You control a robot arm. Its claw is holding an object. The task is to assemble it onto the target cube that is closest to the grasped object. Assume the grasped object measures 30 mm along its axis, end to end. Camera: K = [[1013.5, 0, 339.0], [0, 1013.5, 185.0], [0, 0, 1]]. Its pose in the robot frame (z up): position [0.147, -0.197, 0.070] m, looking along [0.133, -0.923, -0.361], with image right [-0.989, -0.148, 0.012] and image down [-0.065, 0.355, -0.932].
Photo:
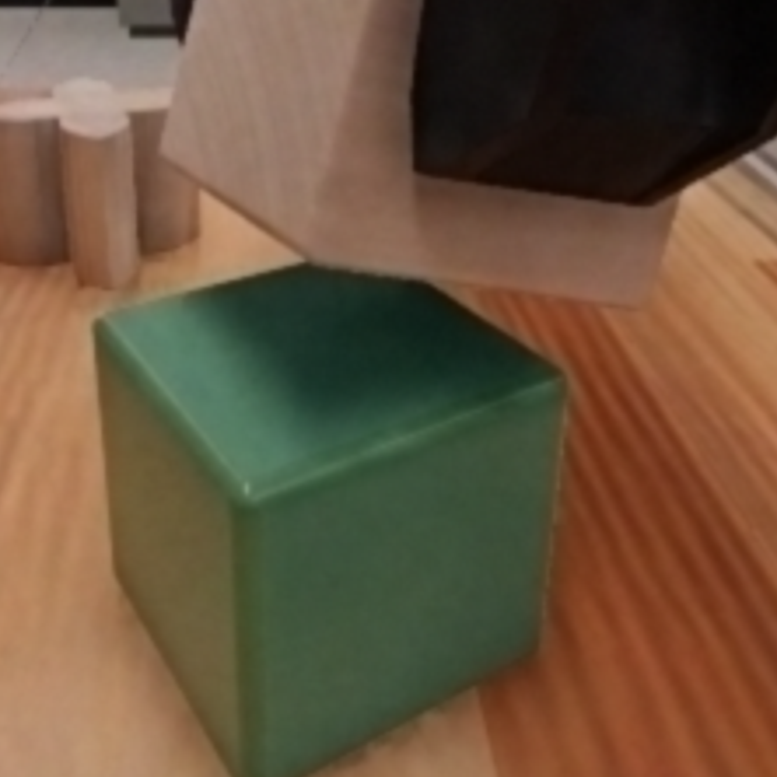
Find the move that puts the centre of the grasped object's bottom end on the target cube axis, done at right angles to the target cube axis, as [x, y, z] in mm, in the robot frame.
[4.7, 2.2, 0.0]

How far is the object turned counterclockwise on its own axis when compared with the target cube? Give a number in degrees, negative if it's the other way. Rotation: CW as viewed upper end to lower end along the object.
-6

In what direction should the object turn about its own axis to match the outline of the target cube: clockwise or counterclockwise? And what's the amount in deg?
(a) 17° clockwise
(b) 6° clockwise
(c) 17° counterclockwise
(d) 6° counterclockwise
d

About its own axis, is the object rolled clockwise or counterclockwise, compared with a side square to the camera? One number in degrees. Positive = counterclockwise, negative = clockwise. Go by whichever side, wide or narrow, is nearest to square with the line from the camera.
33

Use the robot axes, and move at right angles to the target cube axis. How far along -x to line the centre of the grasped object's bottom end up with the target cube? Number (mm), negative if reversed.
-4.7

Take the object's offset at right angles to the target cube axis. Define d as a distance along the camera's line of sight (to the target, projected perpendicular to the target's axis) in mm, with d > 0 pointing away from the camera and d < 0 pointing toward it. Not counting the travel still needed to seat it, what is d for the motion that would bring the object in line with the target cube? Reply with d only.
-1.5

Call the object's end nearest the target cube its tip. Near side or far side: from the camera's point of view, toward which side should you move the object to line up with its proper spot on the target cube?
Near side

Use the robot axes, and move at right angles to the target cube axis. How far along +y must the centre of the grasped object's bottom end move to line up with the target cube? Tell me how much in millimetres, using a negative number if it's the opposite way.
2.2

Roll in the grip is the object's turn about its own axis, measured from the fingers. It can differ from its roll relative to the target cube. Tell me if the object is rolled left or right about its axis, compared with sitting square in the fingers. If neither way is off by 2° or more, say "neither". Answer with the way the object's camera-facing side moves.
Left

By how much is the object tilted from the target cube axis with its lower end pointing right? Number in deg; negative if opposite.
-14

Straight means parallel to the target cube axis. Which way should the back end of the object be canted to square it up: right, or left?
It should be canted left.

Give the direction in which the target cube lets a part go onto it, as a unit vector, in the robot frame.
[0.00, 0.00, -1.00]

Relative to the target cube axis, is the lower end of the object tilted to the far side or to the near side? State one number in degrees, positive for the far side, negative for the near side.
-14

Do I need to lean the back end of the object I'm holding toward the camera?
Yes.
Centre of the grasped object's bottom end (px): (383, 233)
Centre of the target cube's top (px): (319, 339)
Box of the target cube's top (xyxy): [84, 238, 579, 499]
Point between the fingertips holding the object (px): (411, 121)
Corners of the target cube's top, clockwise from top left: (84, 310), (372, 238), (579, 372), (236, 499)
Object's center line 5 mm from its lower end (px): (400, 172)
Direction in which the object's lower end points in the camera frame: [-0.25, 0.96, 0.12]
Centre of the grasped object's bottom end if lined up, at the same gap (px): (320, 239)
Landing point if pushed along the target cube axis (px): (380, 331)
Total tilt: 20°
